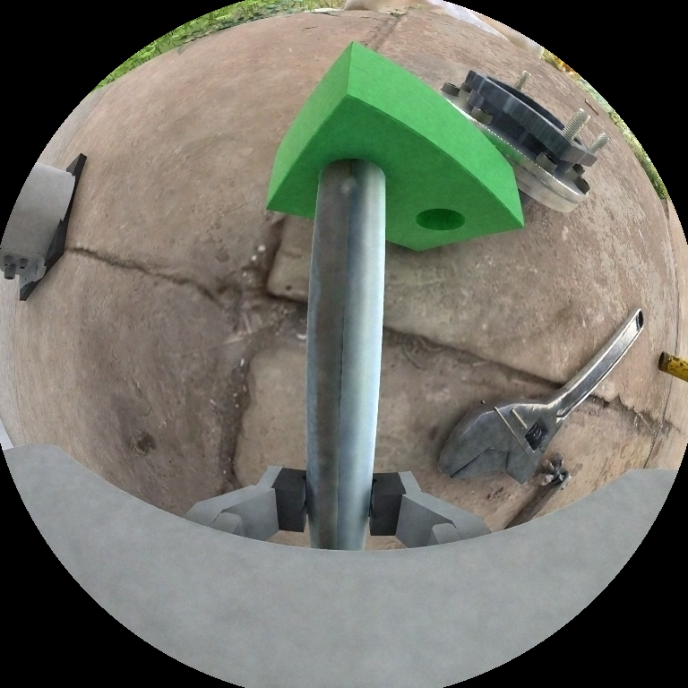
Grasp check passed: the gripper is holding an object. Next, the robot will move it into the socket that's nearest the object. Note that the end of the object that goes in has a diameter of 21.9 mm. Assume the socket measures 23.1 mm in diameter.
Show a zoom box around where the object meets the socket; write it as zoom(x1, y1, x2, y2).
zoom(170, 40, 560, 430)
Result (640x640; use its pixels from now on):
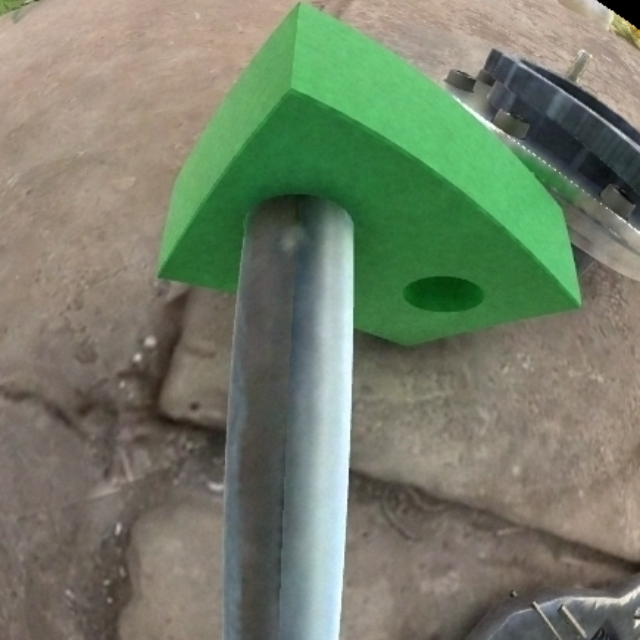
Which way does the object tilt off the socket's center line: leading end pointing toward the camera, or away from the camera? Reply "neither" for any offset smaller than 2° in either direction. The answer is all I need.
neither
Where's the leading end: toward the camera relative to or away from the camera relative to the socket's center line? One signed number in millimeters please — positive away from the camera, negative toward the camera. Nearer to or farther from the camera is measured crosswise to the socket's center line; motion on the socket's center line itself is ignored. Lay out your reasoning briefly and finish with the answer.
Leading end at (299, 223), socket at (299, 228)
Gap along the axis ≈ 0.7 mm
Pushed straight in, it lands at (299, 221)
Its miss has a component of 7.1 px toward the camera
Scale that way ≈ 2.63 px/mm
Offset = 7.1 / 2.63 = 2.7 mm
So: -2.7
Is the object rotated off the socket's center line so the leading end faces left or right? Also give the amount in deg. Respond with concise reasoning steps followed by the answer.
Leading end at (299, 223)
50 mm back along its center line: (290, 469)
If it were straight, that would be at (286, 468)
The difference has a component of 4.4 px right
At about 5.7 px/mm, that's 4.4 / 5.7 = 0.8 mm
Its rear end leans asin(0.8 / 50) = 1° that way, so its leading end points left
So: left, 1°
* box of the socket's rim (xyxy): [243, 195, 354, 255]
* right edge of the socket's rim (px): (354, 233)
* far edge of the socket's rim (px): (297, 255)
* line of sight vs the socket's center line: 55°
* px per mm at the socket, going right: 4.8
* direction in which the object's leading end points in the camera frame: [0.04, -1.00, -0.05]
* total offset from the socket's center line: 2.7 mm
